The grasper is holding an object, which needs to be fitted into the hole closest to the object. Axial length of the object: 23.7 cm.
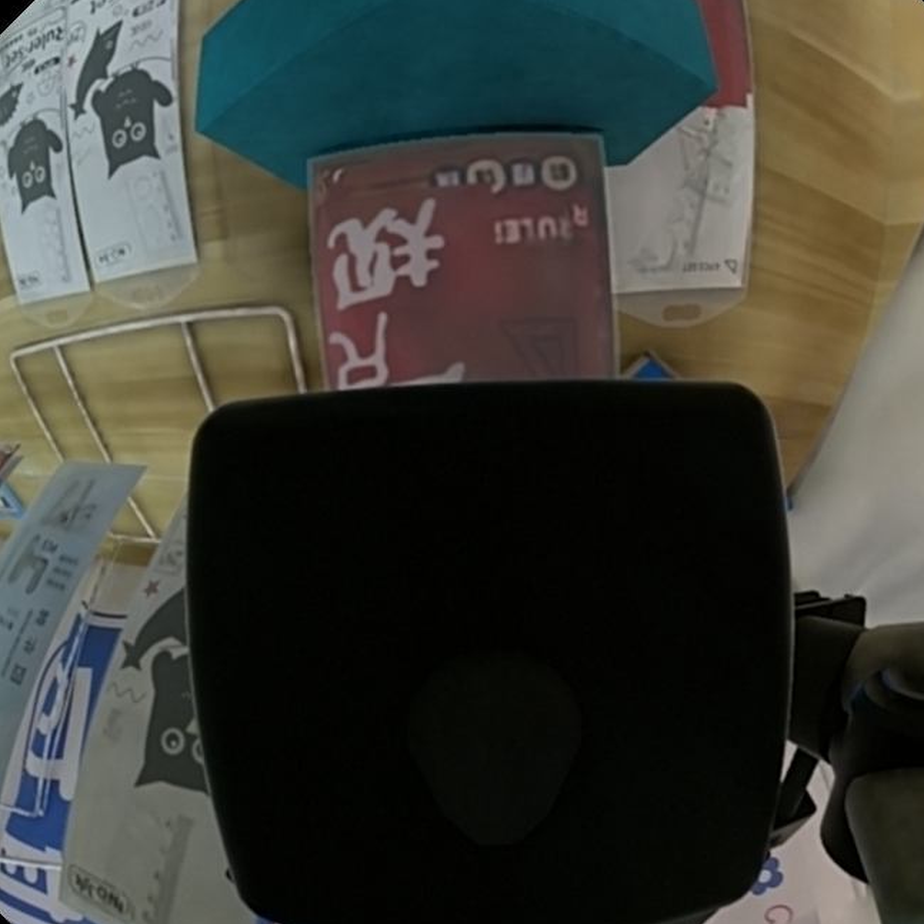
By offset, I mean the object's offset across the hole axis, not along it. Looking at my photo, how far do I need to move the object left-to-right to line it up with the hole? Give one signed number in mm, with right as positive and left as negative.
+1.6 mm

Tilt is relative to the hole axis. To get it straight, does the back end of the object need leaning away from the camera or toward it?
Away from the camera

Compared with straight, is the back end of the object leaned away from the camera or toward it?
Toward the camera
